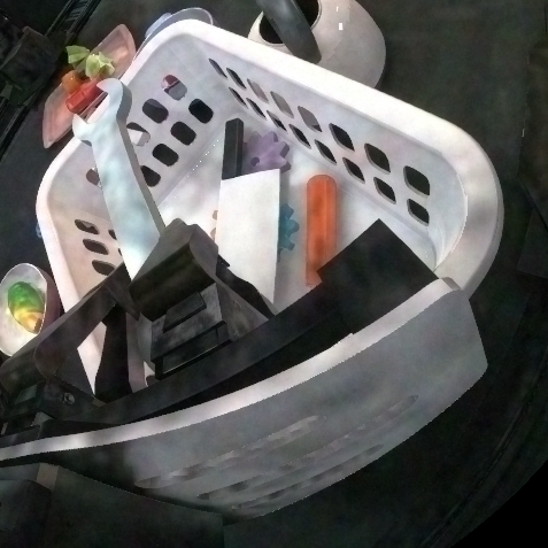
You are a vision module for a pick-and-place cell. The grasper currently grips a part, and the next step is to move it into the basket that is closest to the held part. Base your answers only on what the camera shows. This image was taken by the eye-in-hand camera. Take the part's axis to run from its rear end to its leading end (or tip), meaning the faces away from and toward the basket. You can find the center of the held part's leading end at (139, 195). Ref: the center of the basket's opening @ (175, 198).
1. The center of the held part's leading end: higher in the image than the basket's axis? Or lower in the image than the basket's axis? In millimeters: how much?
Lower, 8 mm

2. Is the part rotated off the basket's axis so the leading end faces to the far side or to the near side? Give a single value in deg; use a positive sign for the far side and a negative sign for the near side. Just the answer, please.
4
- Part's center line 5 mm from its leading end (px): (132, 191)
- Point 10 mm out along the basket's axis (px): (164, 191)
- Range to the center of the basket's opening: 20.2 cm
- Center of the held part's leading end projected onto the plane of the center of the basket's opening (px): (169, 211)
